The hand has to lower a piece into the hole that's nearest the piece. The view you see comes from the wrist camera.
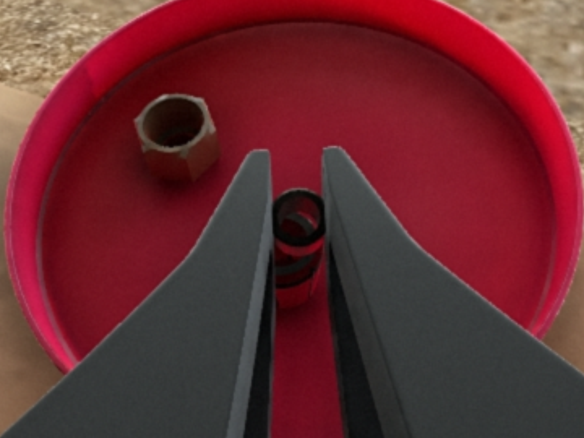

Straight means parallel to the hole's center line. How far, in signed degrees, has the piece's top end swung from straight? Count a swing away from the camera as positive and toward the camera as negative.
-20°

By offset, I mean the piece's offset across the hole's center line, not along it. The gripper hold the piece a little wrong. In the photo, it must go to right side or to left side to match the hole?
Left side

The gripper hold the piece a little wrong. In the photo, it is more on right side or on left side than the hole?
Right side
